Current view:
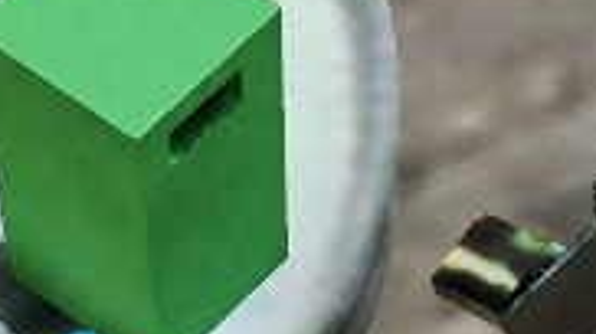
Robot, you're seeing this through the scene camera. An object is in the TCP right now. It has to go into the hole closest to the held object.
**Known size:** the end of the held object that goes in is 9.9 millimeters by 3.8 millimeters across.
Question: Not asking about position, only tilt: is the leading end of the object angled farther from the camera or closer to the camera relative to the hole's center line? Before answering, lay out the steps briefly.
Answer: Leading end at [458, 253]
10 mm back along its center line: [539, 291]
If it were straight, that would be at [537, 303]
The difference has a component of 3.8 px closer to the camera
At about 2.96 px/mm, that's 3.8 / 2.96 = 1.3 mm
Its rear end leans asin(1.3 / 10) = 7° that way, so its leading end points farther from the camera
So: farther
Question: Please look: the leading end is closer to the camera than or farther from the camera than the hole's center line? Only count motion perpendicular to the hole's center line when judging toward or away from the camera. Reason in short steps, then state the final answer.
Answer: Leading end at [458, 253], hole at [206, 117]
Gap along the axis ≈ 30.6 mm
Pushed straight in, it lands at [234, 108]
Its miss has a component of 18.5 px farther from the camera
Scale that way ≈ 3.95 px/mm
Offset = 18.5 / 3.95 = 4.7 mm
So: farther
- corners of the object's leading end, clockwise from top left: [481, 209], [487, 230], [436, 296], [429, 276]
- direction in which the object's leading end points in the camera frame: [-0.72, -0.37, 0.58]
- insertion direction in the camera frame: [-0.73, -0.50, 0.47]
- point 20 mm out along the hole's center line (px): [351, 212]
